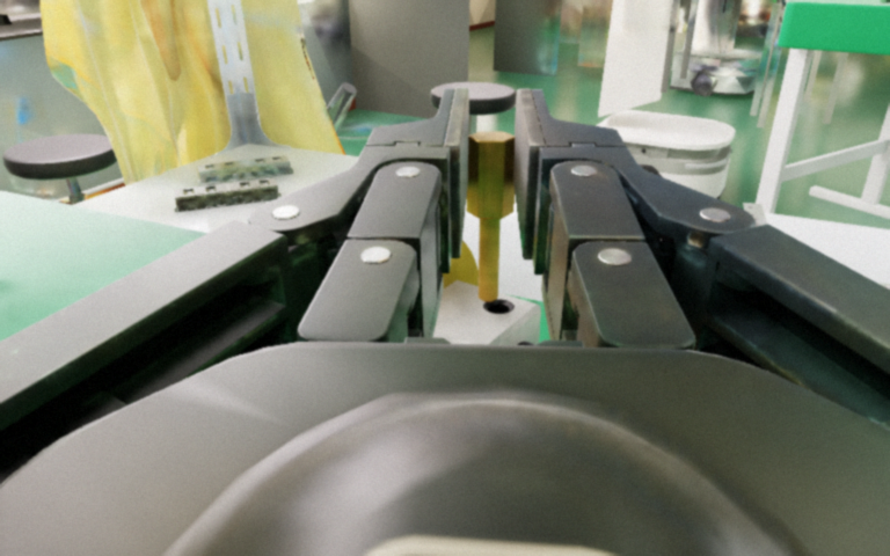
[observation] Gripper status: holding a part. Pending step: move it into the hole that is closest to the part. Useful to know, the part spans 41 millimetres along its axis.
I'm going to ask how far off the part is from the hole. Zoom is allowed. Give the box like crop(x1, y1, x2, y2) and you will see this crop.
crop(390, 150, 590, 350)
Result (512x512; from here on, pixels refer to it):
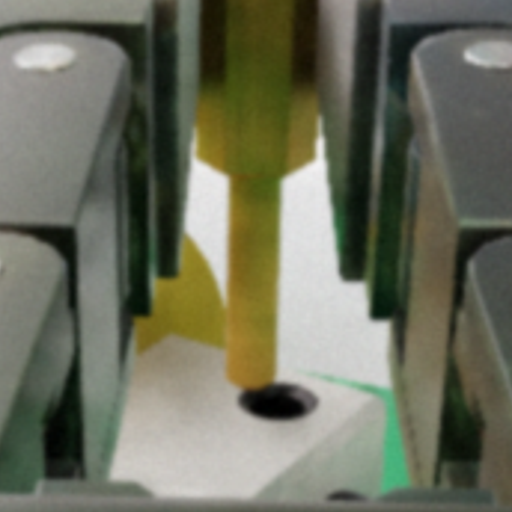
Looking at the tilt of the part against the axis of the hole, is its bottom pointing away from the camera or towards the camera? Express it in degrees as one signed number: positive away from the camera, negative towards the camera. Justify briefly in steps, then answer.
Bottom at [250, 383]
30 mm back along its center line: [257, 86]
If it were straight, that would be at [255, 89]
The difference has a component of 3.2 px away from the camera
At about 3.49 px/mm, that's 3.2 / 3.49 = 0.9 mm
Its tail end leans asin(0.9 / 30) = 2° that way, so its bottom points towards the camera
Answer: -2
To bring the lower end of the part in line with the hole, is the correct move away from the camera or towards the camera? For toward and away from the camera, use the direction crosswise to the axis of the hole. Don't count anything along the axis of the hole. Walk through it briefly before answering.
Bottom at [250, 383], hole at [277, 401]
Gap along the axis ≈ 3.4 mm
Pushed straight in, it lands at [250, 413]
Its miss has a component of 13.0 px towards the camera
Scale that way ≈ 4.84 px/mm
Offset = 13.0 / 4.84 = 2.7 mm
Answer: away
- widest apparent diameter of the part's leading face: 51 px
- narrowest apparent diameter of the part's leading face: 23 px
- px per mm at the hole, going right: 10.1
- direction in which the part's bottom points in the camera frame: [0.01, 0.91, 0.41]
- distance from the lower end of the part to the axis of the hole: 3.8 mm
